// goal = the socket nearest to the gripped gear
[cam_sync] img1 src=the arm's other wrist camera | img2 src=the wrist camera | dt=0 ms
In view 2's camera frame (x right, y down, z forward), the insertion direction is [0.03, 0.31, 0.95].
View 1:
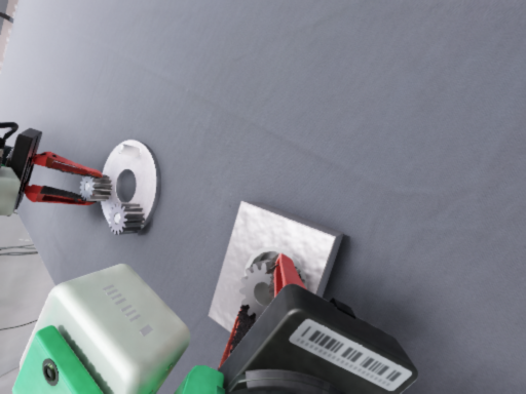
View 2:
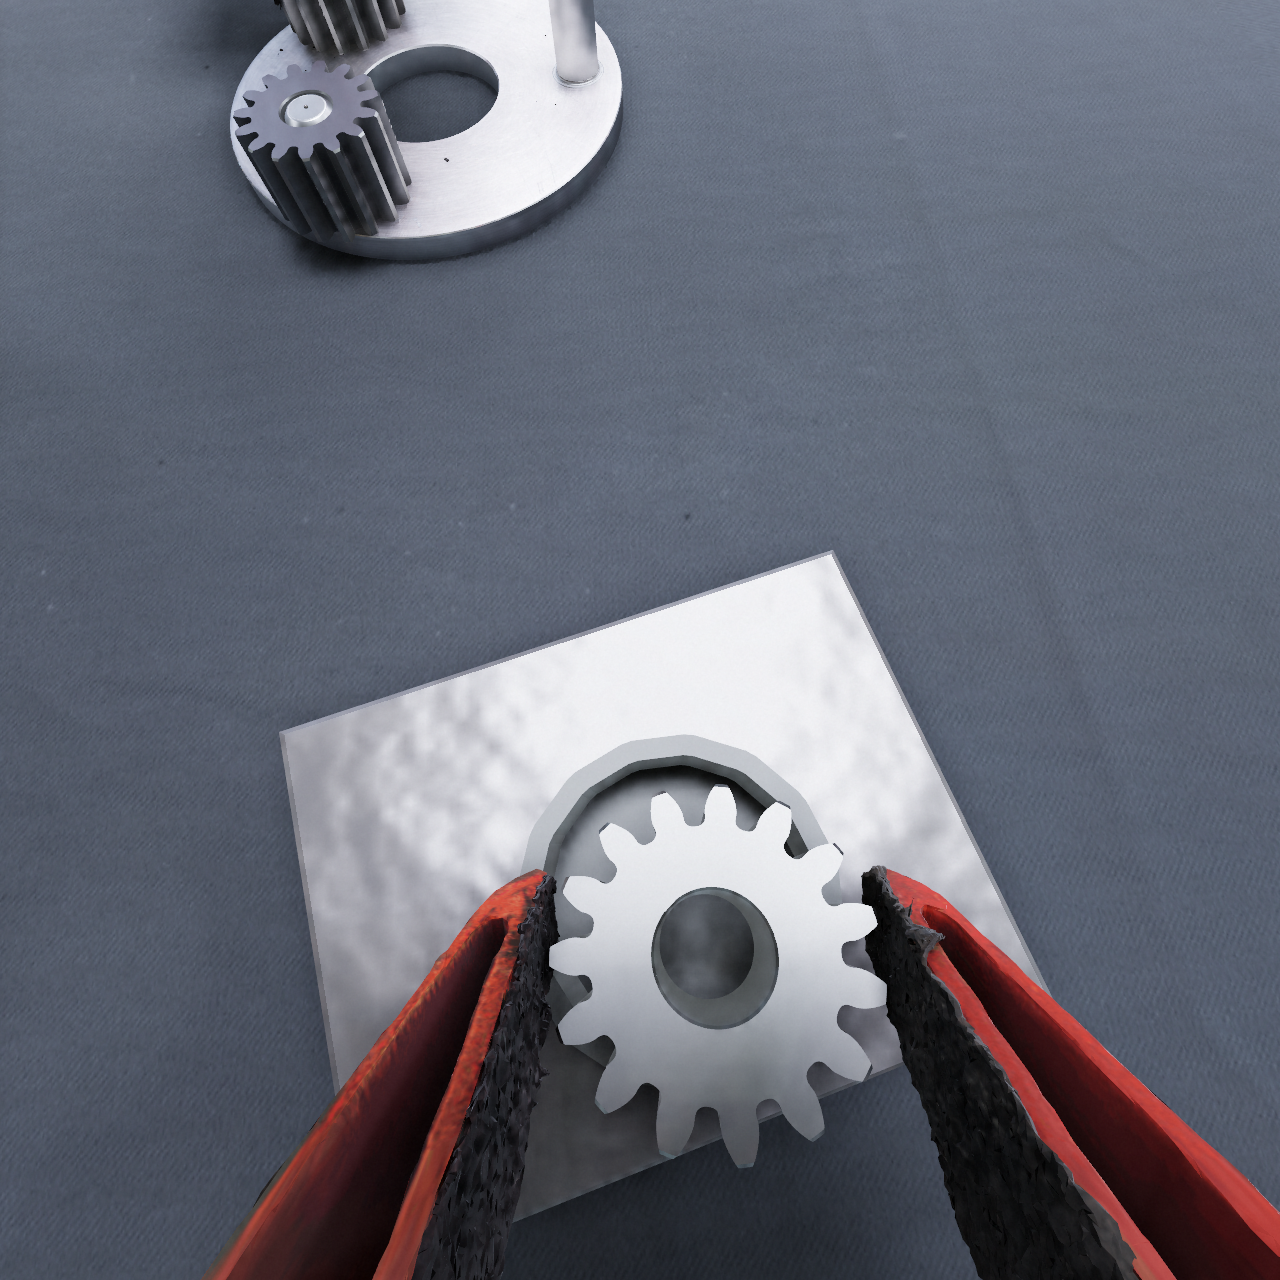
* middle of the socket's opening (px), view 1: (273, 281)
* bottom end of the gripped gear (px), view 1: (281, 285)
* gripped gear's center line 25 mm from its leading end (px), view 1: (263, 293)
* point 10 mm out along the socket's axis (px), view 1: (267, 285)
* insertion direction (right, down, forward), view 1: [0.47, 0.05, 0.88]
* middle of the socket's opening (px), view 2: (678, 898)
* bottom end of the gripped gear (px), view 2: (706, 944)
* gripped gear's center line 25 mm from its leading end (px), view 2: (714, 955)
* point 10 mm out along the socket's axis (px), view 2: (680, 903)
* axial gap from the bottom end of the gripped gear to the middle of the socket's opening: 3.0 mm
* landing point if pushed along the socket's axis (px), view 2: (705, 942)
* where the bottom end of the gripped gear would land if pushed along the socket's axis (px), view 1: (282, 284)

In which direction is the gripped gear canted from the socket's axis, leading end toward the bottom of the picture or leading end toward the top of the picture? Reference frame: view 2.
down

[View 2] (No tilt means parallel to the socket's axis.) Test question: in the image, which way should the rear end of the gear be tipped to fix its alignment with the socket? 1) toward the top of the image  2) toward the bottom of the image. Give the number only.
2

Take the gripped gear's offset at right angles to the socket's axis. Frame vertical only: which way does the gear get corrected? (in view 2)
Toward the top

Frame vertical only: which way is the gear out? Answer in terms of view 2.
Toward the bottom

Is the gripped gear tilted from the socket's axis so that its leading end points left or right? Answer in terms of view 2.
right

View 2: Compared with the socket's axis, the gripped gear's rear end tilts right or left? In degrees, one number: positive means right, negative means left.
-1.9

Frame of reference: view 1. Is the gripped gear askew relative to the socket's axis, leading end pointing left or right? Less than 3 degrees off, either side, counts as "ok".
right

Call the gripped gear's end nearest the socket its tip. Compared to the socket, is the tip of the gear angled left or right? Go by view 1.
Right.
